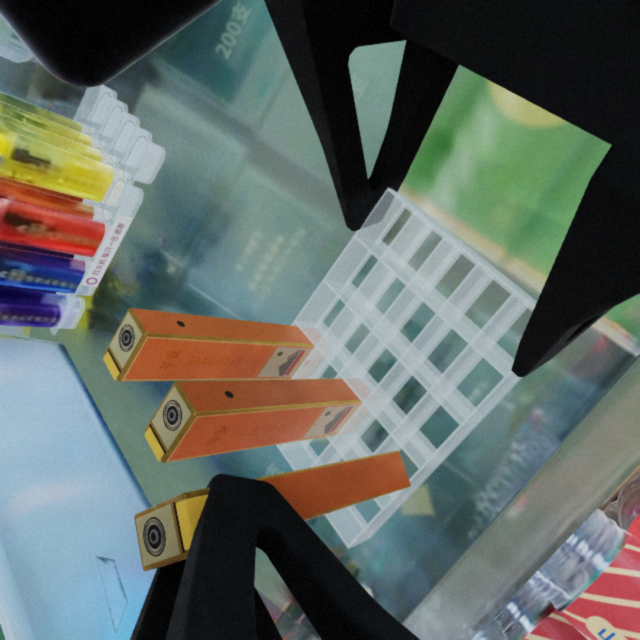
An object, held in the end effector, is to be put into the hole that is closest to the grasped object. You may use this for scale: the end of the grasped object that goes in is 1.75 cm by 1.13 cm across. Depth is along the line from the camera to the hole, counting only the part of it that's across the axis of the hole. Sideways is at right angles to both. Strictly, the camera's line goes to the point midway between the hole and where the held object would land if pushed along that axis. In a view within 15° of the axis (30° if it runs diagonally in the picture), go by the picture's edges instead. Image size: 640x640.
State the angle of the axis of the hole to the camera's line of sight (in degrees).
32°
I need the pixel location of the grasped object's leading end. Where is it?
[383, 475]
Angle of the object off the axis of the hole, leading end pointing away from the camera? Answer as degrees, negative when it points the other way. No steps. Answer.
-1
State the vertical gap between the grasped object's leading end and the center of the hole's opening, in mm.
2 mm
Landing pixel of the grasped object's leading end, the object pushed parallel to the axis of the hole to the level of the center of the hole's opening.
[386, 474]
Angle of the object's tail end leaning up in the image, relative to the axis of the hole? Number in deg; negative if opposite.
1
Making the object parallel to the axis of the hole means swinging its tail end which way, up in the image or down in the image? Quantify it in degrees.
down, 1°
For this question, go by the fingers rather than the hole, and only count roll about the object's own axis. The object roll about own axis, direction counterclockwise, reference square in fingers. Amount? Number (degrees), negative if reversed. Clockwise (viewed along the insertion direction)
-25
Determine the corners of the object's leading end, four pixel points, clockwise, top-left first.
[356, 466], [399, 449], [412, 486], [367, 501]
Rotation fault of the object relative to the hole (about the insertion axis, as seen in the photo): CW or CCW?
CW
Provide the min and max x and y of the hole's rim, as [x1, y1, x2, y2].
[357, 436, 418, 507]
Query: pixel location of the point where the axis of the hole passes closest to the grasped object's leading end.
[382, 473]
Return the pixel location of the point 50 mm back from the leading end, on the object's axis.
[272, 504]
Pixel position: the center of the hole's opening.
[386, 472]
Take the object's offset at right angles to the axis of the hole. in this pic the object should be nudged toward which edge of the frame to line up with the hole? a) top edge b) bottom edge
a
